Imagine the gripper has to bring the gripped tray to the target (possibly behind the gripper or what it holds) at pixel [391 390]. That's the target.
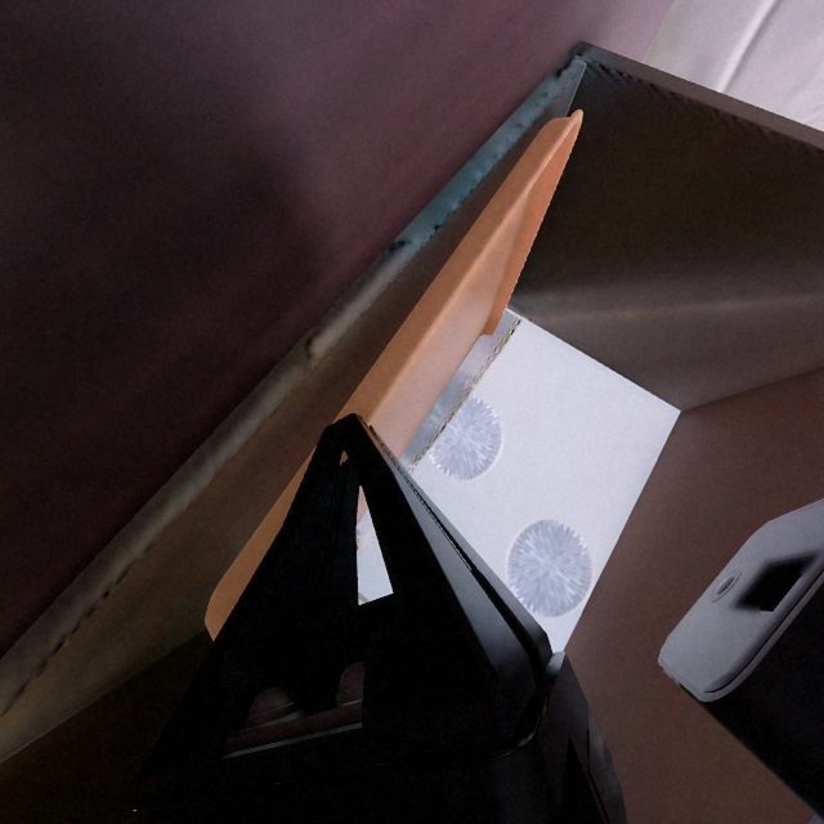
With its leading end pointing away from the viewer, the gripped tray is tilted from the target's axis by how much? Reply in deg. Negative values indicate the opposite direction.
1
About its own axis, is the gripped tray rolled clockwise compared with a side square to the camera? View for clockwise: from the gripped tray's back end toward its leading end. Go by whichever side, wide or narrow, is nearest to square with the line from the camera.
Yes
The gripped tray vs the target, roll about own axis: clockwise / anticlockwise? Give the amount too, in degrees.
2 degrees anticlockwise
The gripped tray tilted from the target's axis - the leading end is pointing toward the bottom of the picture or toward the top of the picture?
Down
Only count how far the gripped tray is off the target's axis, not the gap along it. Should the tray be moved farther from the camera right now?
No
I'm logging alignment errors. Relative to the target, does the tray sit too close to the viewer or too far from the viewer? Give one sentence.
It sits too far from the viewer.
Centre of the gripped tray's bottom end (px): (419, 390)
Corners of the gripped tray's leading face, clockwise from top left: (557, 102), (484, 324), (349, 537), (176, 636)
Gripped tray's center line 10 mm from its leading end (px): (430, 396)
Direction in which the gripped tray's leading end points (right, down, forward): [-0.84, -0.50, 0.19]
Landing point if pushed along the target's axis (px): (403, 379)
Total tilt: 4 degrees
